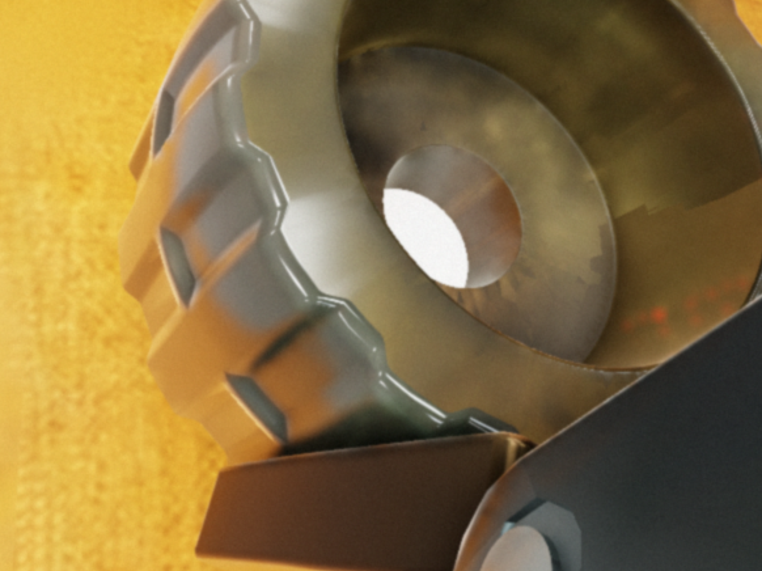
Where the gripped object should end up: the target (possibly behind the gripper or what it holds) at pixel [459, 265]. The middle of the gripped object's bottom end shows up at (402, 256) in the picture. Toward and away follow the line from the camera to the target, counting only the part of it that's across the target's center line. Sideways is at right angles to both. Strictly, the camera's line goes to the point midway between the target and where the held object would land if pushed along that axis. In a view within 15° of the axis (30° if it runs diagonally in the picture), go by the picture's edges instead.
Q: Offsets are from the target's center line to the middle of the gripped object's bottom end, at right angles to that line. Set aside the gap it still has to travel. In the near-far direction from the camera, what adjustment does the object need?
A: Move it farther from the camera.
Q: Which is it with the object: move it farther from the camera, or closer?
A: Move it farther from the camera, 7 mm.
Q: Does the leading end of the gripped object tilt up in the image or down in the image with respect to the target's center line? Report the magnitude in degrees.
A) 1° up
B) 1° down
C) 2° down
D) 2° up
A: D
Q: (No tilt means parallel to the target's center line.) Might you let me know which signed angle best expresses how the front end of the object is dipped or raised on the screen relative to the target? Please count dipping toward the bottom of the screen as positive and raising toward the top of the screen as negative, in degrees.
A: -2°
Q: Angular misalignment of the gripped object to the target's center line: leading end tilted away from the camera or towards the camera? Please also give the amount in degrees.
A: towards, 1°
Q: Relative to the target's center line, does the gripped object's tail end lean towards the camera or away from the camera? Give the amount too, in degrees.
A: away, 1°
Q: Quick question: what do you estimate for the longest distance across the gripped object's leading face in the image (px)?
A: 569 px
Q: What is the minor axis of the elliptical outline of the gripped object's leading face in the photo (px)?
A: 478 px
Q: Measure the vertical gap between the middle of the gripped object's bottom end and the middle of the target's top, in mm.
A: 3 mm
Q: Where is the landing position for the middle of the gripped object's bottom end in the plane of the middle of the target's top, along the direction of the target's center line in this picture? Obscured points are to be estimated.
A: (390, 266)
